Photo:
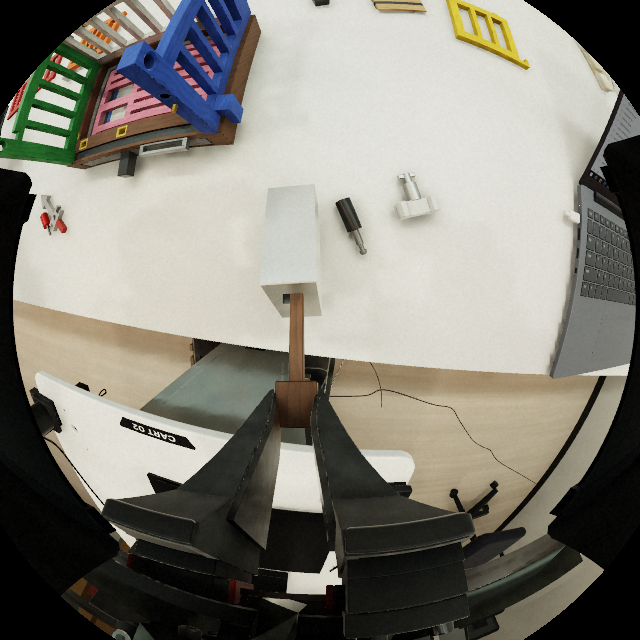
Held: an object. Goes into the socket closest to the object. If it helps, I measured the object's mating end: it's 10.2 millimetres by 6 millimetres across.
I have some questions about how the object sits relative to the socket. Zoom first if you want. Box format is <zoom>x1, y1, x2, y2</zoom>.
<zoom>230, 270, 360, 400</zoom>
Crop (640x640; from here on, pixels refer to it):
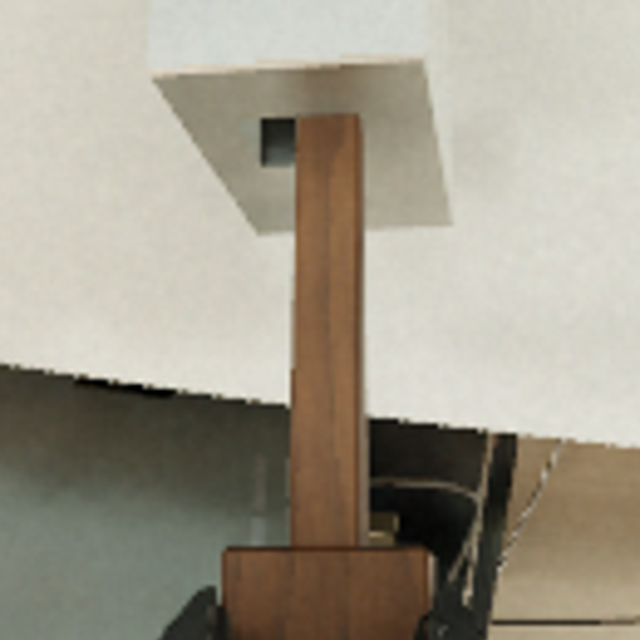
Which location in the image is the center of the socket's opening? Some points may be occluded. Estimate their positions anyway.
(295, 142)
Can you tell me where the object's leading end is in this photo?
(331, 122)
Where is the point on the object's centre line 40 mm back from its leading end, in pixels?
(330, 547)
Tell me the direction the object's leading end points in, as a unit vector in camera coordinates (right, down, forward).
[-0.02, -0.96, 0.27]
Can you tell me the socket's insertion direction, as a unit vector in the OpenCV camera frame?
[-0.03, -0.96, 0.27]
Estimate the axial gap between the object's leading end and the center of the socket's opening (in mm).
0.9 mm
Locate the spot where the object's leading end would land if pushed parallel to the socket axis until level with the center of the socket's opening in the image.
(331, 113)
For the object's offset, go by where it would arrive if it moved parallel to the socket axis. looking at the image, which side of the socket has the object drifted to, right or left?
right
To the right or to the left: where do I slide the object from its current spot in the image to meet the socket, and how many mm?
To the left, 3.5 mm
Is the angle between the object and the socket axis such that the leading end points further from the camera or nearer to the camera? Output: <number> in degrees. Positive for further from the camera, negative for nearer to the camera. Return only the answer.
0
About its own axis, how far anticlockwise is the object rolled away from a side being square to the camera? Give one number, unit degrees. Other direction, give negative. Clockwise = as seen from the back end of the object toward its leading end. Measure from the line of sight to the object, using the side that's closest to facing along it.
6
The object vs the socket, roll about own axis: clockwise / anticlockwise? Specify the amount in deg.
Clockwise, 2°
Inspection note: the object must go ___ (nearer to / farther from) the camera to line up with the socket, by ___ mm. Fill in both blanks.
Farther from, 8.0 mm
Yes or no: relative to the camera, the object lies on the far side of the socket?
No
